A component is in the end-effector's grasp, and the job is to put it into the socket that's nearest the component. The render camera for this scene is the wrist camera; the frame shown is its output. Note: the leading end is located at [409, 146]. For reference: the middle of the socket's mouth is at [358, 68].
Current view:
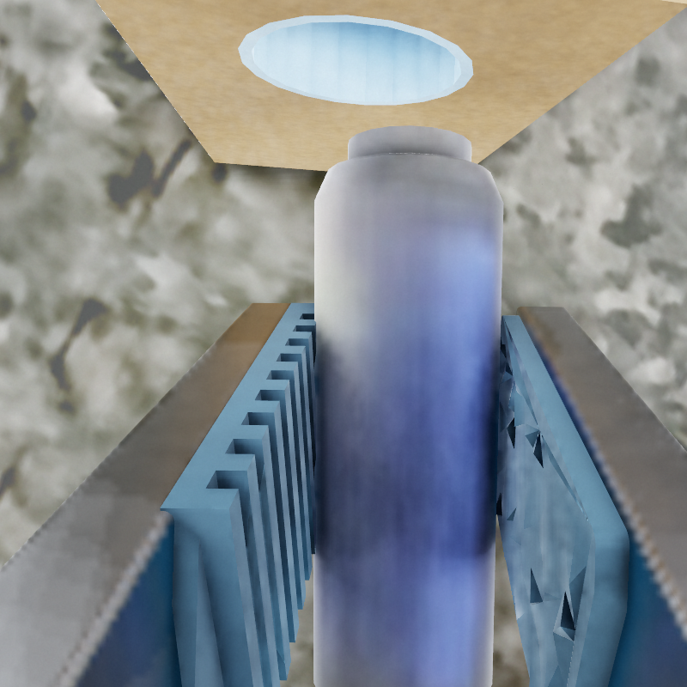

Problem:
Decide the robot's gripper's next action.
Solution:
Swing the component's rear end 4° away from the camera, pivoting on its leading end. Move the component 6.1 mm left. Then guide it straight in.

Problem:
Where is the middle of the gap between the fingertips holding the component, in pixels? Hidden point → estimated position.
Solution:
[406, 395]

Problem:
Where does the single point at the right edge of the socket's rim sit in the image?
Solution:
[460, 75]

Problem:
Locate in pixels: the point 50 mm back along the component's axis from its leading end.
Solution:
[404, 577]

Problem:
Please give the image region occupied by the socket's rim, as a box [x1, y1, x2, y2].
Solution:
[251, 22, 460, 101]

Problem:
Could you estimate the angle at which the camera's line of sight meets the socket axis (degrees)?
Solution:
71°

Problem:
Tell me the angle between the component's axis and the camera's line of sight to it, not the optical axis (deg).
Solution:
73°

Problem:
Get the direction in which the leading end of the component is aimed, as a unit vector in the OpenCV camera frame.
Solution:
[0.01, -1.00, -0.07]

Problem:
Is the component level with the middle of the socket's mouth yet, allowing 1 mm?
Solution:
No

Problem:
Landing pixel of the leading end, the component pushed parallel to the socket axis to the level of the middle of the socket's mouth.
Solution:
[412, 72]
